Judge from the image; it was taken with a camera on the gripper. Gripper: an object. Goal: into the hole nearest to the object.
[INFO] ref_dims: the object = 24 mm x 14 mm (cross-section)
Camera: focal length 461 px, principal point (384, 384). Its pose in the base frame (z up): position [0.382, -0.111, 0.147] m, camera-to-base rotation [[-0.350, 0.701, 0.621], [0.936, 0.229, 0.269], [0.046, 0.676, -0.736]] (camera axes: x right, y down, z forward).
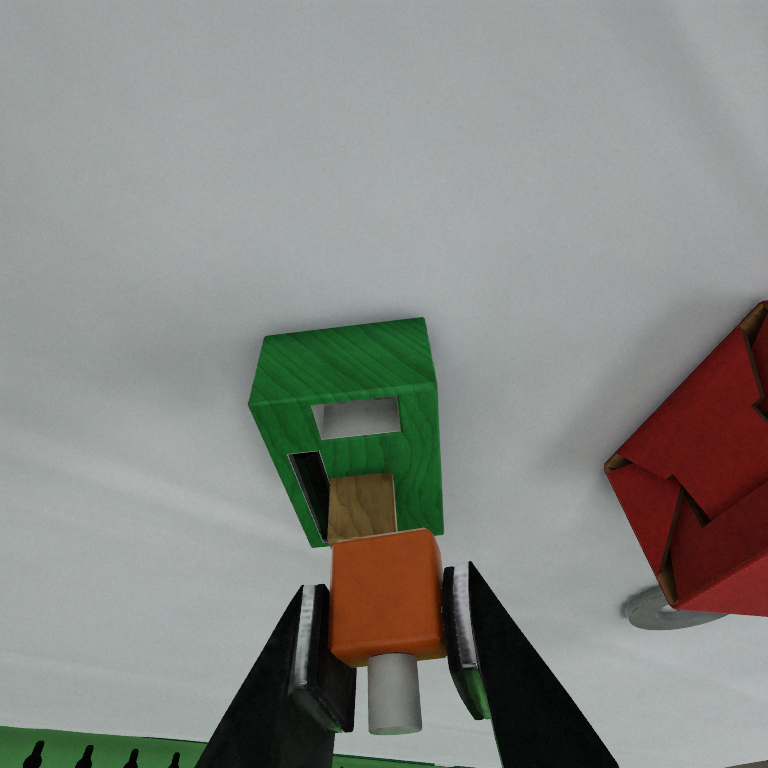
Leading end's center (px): (386, 542)
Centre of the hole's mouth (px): (357, 420)
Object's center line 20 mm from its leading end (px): (390, 636)
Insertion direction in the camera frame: [-0.05, -0.68, 0.74]
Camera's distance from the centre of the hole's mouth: 14.4 cm
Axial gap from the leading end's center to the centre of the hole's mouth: 4.31 cm
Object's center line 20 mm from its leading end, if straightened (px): (391, 633)
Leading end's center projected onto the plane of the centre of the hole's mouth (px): (379, 411)
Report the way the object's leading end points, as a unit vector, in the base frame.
[-0.08, -0.03, -1.00]
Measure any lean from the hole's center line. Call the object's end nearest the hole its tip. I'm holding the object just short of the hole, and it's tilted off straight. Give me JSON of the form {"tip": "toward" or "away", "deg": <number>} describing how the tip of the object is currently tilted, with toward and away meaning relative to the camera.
{"tip": "toward", "deg": 5}
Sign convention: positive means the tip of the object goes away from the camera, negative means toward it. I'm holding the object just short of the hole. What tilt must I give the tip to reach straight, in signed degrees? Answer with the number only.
5
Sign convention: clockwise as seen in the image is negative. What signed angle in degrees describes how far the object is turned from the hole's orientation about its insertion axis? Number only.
8
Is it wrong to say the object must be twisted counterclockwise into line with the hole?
Yes
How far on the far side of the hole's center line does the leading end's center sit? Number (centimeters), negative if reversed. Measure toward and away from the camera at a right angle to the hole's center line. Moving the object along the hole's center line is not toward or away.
-0.36
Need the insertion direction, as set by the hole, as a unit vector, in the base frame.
[0.00, 0.00, -1.00]
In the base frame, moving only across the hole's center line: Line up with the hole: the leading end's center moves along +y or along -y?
-y
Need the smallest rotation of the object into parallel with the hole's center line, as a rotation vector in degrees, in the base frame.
[2, -5, 0]
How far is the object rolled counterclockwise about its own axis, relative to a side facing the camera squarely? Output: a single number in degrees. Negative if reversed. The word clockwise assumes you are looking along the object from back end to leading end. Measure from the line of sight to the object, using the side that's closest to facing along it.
+13
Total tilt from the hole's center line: 5°
